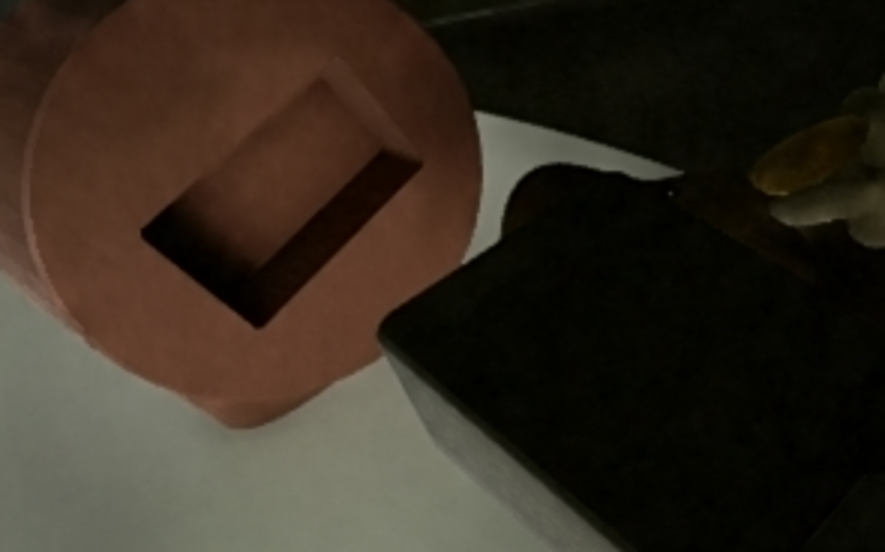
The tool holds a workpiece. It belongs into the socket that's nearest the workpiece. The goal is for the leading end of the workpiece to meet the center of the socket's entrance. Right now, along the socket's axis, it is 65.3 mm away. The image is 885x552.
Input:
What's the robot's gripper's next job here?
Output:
Swing the workpiece's tail end 10° up in the image and 5° closer to the camera, pivoting on its leading end. Twist it 12° counterclockwise, as seen from its tail end. Move the workpiece 1.7 mm up in the image and 5.2 mm closer to the camera. Then guide it straight in.
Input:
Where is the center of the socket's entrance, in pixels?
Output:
(298, 194)
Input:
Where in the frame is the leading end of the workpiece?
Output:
(520, 299)
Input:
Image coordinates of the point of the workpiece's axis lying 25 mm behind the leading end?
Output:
(616, 370)
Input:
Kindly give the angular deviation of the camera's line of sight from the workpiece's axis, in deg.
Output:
49
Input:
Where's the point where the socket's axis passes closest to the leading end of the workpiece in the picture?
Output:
(503, 281)
